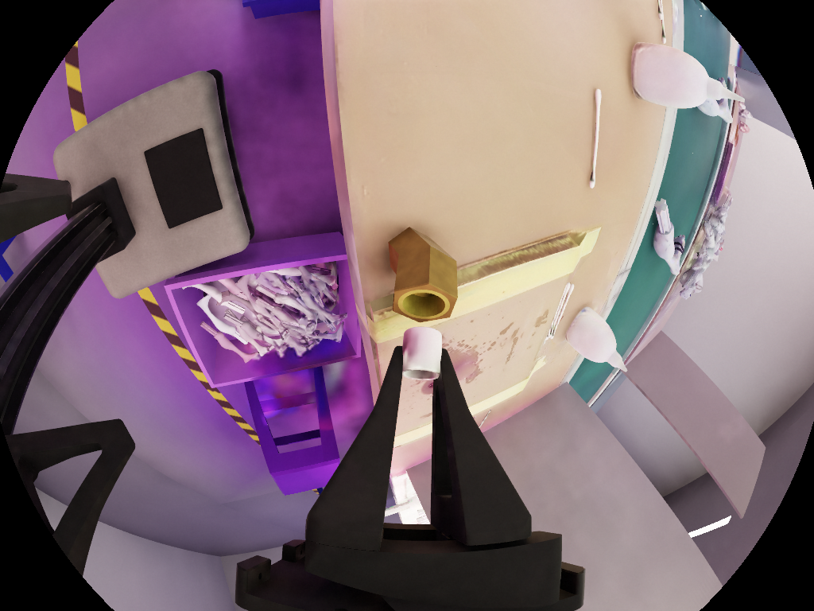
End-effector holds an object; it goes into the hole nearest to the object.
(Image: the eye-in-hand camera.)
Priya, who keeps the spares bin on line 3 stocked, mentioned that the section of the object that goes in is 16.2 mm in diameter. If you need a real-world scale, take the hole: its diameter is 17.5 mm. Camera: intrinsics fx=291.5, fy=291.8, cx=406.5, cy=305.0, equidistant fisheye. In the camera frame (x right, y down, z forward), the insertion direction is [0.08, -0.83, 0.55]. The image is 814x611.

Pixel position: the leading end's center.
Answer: [422, 334]
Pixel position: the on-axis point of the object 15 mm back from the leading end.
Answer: [420, 368]
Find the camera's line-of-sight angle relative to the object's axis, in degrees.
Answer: 66°
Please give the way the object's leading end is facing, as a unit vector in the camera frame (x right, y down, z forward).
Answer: [0.07, -0.87, 0.49]
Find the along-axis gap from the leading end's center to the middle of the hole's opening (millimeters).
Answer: 9 mm
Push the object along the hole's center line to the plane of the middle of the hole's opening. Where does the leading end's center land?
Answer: [423, 316]
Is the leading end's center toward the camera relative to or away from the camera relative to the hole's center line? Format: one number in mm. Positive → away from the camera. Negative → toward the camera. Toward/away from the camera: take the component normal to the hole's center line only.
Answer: +9
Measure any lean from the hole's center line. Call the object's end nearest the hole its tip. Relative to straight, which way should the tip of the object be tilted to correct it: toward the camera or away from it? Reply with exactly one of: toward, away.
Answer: away
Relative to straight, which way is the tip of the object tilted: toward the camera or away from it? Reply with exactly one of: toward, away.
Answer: toward
